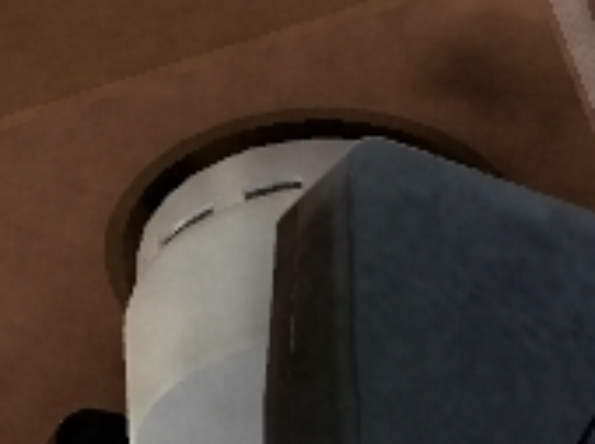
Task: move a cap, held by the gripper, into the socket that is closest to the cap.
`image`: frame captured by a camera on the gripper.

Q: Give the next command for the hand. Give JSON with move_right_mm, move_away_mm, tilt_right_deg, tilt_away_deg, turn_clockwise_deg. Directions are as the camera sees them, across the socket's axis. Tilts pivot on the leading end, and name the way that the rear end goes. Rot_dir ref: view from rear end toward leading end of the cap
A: {"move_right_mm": 0.2, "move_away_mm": 1.6, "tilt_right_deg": -2, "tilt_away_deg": -2, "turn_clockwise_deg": 0}

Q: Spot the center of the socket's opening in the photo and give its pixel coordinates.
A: (318, 260)

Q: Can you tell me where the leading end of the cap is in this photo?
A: (315, 257)

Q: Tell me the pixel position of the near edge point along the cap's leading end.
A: (312, 136)

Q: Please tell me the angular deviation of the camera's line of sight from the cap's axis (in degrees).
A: 51°

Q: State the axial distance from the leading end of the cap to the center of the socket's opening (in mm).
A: 1.2 mm

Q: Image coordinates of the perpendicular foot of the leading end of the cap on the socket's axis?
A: (319, 275)

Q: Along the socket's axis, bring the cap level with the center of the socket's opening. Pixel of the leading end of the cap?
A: (315, 242)
